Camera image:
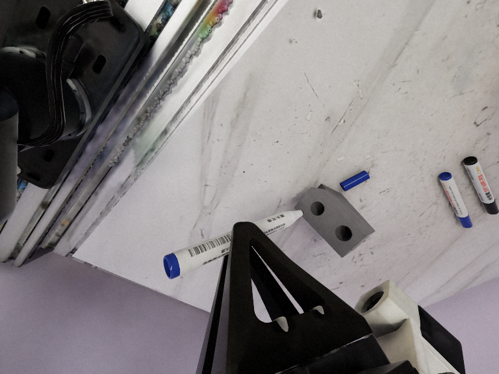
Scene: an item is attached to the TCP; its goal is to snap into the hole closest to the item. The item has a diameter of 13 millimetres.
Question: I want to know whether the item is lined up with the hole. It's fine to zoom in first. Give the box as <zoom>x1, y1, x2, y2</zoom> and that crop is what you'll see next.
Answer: <zoom>250, 170, 350, 270</zoom>
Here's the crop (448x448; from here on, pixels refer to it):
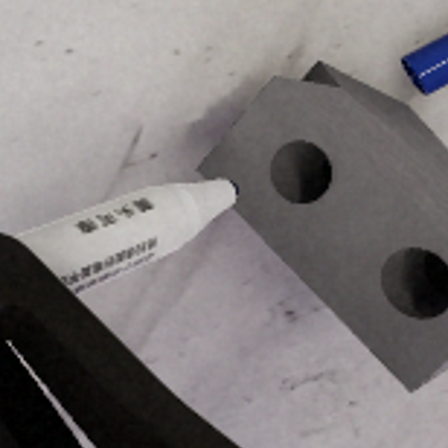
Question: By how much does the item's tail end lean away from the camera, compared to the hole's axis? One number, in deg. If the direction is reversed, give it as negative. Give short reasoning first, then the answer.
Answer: Leading end at [237, 187]
50 mm back along its center line: [82, 251]
If it were straight, that would be at [104, 193]
The difference has a component of 30.0 px away from the camera
At about 4.7 px/mm, that's 30.0 / 4.7 = 6.4 mm
Its tail end leans asin(6.4 / 50) = 7° that way, so its leading end points toward the camera
Answer: +7
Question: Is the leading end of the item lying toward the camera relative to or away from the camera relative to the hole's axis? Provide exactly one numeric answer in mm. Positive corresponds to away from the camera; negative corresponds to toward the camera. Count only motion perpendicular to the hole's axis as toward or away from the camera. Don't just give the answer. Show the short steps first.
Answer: Leading end at [237, 187], hole at [300, 172]
Gap along the axis ≈ 31.3 mm
Pushed straight in, it lands at [295, 184]
Its miss has a component of 5.3 px away from the camera
Scale that way ≈ 4.03 px/mm
Offset = 5.3 / 4.03 = 1.3 mm
Answer: +1.3
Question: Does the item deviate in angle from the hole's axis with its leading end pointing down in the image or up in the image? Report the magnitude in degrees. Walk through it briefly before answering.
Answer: Leading end at [237, 187]
50 mm back along its center line: [82, 251]
If it were straight, that would be at [104, 193]
The difference has a component of 58.3 px down in the image
At about 5.82 px/mm, that's 58.3 / 5.82 = 10.0 mm
Its tail end leans asin(10.0 / 50) = 12° that way, so its leading end points up in the image
Answer: 12° up
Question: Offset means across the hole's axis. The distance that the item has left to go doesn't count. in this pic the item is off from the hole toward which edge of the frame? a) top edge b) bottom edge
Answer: b
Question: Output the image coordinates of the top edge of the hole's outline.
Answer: [297, 140]
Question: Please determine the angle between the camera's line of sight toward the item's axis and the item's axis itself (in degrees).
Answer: 35
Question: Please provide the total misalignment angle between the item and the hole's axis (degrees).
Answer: 14
